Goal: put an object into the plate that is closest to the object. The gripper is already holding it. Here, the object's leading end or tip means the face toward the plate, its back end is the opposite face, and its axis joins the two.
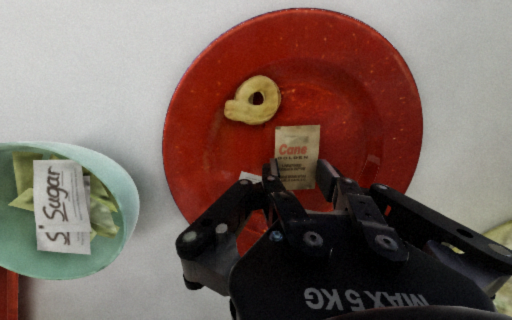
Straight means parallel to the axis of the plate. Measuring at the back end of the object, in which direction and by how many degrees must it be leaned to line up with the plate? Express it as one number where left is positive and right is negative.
-8°

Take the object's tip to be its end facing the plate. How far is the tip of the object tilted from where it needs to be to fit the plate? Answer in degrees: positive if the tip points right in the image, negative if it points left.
+8°

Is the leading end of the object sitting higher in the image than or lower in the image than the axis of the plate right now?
Higher

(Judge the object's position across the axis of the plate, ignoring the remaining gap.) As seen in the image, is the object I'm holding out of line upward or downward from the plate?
upward
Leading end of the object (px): [295, 158]
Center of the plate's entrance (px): [297, 164]
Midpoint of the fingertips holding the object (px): [294, 168]
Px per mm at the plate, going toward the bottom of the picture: 1.0
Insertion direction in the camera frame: [-0.08, -0.27, 0.96]
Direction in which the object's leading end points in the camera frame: [0.06, -0.23, 0.97]
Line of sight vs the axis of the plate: 25 degrees
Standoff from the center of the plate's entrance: 10 mm
